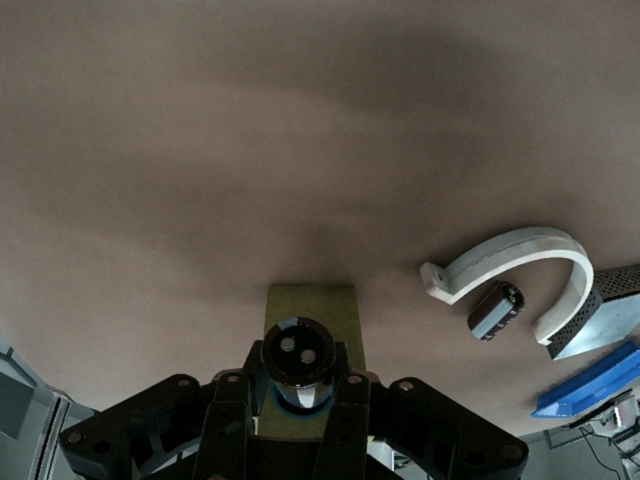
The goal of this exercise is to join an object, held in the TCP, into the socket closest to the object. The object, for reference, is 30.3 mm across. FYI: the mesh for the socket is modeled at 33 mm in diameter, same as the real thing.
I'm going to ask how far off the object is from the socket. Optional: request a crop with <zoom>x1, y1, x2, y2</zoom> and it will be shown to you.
<zoom>230, 270, 410, 450</zoom>
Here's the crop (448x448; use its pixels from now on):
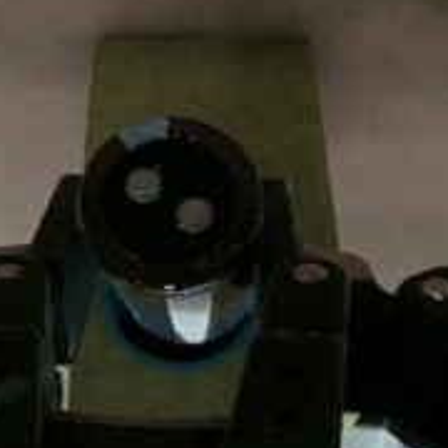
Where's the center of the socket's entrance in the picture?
(181, 296)
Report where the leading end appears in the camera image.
(188, 280)
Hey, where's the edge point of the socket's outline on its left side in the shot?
(109, 301)
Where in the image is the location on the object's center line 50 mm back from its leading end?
(173, 217)
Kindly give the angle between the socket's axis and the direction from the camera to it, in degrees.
22°
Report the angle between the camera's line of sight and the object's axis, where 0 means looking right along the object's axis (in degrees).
13°
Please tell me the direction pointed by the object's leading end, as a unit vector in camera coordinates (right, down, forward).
[0.01, 0.62, 0.79]
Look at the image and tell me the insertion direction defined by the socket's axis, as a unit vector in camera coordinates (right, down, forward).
[0.00, 0.75, 0.66]
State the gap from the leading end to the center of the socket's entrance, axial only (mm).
3.1 mm
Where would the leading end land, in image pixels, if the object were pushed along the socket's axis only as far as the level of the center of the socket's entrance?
(189, 285)
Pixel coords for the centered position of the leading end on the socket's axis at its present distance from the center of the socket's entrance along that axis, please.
(180, 291)
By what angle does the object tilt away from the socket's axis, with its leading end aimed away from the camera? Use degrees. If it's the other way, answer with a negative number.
10
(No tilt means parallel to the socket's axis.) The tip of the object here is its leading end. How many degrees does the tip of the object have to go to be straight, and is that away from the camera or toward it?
10°, toward the camera
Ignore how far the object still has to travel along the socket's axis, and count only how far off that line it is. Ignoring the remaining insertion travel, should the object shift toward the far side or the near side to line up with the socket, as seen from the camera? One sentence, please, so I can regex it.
It should shift toward the near side.
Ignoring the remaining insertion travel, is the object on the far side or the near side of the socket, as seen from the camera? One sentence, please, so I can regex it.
It is on the far side.
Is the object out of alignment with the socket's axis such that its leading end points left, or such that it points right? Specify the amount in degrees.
right, 2°
